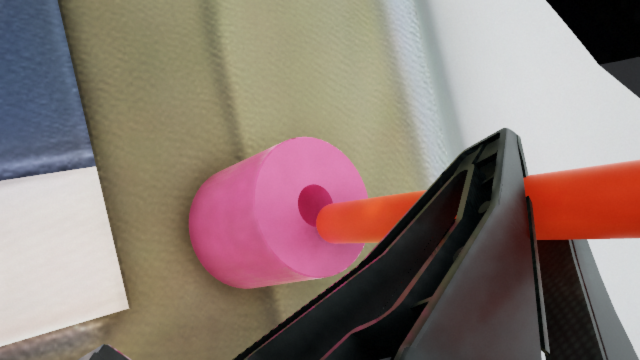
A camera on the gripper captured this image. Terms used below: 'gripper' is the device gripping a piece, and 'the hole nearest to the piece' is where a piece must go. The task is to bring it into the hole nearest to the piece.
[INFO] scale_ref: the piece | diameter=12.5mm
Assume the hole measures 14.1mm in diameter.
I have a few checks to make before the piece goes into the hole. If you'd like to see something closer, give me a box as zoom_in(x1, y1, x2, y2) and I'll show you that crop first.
zoom_in(260, 120, 450, 310)
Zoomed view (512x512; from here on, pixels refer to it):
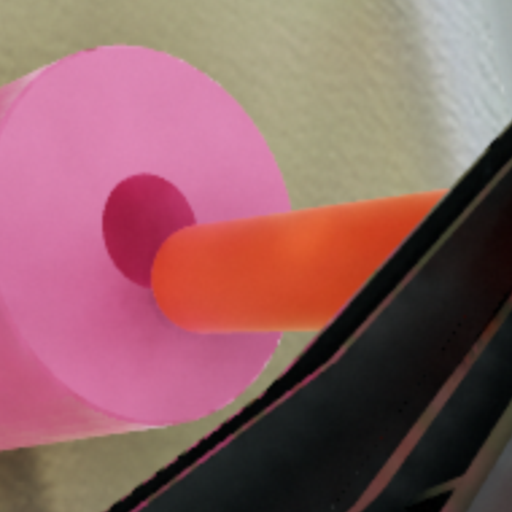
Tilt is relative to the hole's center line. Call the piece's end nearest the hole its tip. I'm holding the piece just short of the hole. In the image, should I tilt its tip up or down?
Down
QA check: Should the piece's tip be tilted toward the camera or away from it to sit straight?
The tip should be tilted 15° toward the camera.
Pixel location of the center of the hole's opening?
(151, 230)
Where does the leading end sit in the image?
(198, 278)
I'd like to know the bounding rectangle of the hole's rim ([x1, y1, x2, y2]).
[102, 173, 197, 288]
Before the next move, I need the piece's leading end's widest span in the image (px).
108 px
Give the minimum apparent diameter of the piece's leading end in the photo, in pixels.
98 px
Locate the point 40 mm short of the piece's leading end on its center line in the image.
(364, 265)
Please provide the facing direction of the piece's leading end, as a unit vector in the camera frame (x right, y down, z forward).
[-0.38, 0.09, 0.92]
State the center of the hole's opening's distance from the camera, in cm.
21.1 cm
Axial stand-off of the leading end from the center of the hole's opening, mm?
6.9 mm
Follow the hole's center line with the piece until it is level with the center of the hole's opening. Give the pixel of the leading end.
(163, 287)
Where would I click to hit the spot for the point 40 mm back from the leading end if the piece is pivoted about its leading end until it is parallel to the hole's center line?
(440, 217)
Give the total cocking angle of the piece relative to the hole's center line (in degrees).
15°
